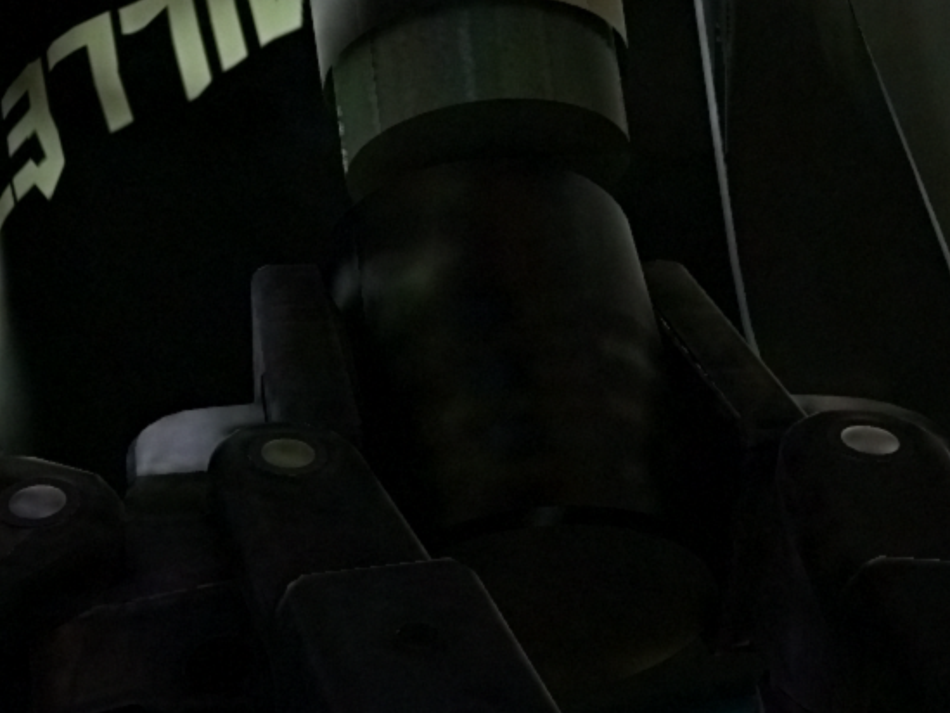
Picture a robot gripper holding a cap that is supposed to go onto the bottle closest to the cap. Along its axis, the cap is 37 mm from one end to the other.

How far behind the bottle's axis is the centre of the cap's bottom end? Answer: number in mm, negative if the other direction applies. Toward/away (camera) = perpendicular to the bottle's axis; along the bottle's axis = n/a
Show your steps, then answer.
Leading end at [472, 265], bottle at [487, 171]
Gap along the axis ≈ 7.2 mm
Pushed straight on, it lands at [464, 200]
Its miss has a component of 25.8 px away from the viewer
Scale that way ≈ 4.68 px/mm
Offset = 25.8 / 4.68 = 5.5 mm
=> 5.5

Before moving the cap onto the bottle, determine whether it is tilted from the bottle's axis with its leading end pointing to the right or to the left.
Left

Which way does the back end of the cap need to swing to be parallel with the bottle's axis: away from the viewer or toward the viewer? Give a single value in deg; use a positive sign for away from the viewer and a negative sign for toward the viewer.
14

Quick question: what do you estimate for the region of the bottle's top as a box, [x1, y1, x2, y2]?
[346, 98, 629, 234]

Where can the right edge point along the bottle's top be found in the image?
[632, 153]

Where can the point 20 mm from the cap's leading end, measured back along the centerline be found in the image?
[505, 438]

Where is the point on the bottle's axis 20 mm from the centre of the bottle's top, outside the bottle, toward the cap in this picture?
[513, 363]

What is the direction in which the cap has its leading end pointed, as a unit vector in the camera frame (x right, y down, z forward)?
[-0.01, -0.71, 0.71]

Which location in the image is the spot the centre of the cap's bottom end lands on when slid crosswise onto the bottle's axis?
[496, 238]

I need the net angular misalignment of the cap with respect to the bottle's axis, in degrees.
14
